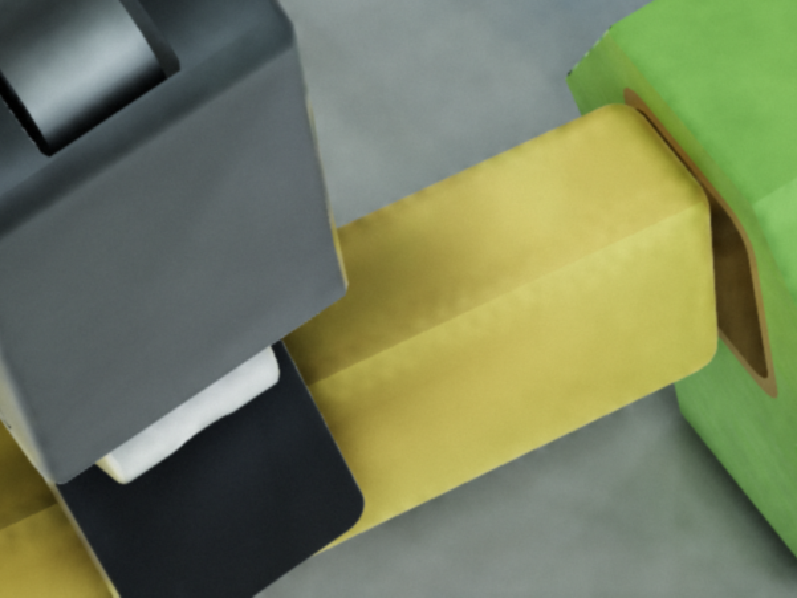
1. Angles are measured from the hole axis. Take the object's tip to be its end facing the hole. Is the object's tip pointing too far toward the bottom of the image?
Yes
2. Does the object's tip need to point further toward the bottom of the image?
No
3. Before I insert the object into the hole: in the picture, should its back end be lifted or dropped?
Dropped
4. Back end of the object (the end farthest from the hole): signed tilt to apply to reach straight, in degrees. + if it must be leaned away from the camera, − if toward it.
5°
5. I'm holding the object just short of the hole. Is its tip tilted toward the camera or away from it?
Away from the camera.
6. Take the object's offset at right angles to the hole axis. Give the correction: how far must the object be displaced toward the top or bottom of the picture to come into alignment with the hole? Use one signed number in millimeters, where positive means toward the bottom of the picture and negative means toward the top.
+2.4 mm
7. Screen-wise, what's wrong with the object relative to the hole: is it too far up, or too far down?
It's too far up on the screen.
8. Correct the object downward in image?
Yes
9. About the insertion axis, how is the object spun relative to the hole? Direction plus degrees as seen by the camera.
CCW 5°
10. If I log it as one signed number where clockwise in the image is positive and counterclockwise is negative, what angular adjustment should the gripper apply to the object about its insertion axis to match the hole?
5°
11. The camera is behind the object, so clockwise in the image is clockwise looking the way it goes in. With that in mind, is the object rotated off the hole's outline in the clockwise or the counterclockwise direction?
It's rotated off in the counterclockwise direction.
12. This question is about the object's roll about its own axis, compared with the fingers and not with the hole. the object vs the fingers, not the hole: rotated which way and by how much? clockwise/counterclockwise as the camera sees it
clockwise, 11°
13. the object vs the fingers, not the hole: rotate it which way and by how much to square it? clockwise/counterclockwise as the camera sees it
counterclockwise, 11°
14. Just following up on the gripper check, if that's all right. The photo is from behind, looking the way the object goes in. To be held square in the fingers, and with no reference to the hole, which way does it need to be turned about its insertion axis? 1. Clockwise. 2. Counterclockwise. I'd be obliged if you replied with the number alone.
2
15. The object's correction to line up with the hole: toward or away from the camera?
Away
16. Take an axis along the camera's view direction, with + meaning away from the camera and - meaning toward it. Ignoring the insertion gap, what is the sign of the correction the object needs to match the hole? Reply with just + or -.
+
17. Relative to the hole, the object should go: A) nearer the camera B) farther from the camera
B
